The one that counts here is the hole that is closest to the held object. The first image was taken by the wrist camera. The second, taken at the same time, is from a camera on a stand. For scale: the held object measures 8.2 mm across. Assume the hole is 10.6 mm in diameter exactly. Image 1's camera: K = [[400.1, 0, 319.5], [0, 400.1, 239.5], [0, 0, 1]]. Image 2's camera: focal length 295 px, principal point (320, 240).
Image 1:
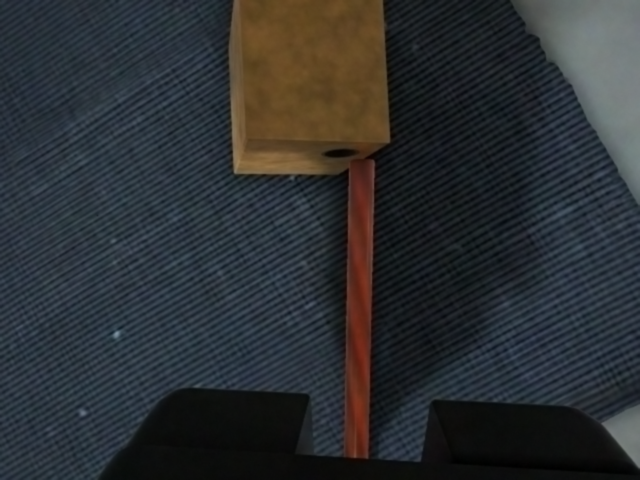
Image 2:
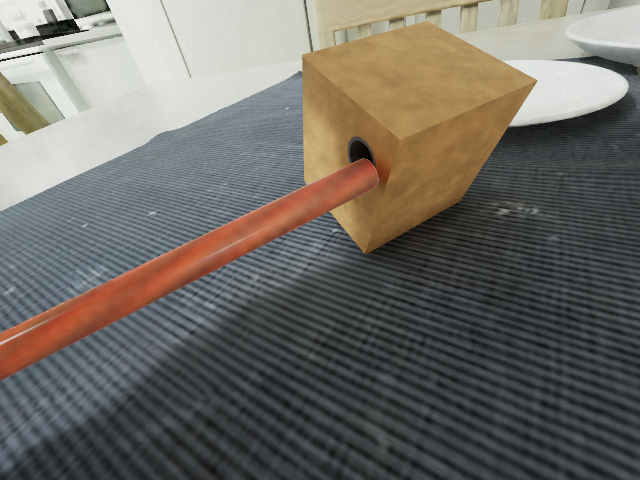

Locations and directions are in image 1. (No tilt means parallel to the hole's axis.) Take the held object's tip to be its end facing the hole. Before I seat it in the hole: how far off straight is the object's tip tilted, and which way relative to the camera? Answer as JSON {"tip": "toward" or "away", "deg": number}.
{"tip": "toward", "deg": 5}
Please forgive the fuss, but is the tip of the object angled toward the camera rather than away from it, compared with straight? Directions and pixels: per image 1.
Yes
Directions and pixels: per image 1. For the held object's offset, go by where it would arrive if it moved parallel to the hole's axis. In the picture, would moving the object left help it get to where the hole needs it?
Yes
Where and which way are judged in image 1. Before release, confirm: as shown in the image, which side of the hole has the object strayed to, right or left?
Right
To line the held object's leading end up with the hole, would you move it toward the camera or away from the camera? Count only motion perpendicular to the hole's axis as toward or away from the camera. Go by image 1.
toward
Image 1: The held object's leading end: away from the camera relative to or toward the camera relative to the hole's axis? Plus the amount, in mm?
away, 0.6 mm
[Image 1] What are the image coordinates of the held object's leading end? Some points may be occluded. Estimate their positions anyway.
(361, 160)
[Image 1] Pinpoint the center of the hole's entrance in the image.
(340, 153)
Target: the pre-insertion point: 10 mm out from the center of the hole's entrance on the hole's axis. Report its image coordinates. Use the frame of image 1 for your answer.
(341, 183)
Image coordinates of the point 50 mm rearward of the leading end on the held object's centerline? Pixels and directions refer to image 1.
(358, 310)
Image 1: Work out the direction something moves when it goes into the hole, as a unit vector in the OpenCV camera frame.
[-0.05, -1.00, 0.03]
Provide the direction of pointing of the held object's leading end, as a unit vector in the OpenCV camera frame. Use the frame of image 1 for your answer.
[0.01, -1.00, -0.06]
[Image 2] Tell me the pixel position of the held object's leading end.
(369, 172)
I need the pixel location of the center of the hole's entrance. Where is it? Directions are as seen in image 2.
(361, 159)
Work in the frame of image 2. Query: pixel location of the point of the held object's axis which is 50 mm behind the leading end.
(183, 265)
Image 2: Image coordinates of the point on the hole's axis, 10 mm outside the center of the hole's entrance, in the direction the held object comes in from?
(331, 172)
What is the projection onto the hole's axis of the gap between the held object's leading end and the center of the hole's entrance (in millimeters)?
2.7 mm
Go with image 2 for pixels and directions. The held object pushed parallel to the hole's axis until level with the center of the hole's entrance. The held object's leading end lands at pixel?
(377, 169)
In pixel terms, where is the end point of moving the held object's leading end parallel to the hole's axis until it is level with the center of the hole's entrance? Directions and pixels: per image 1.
(361, 152)
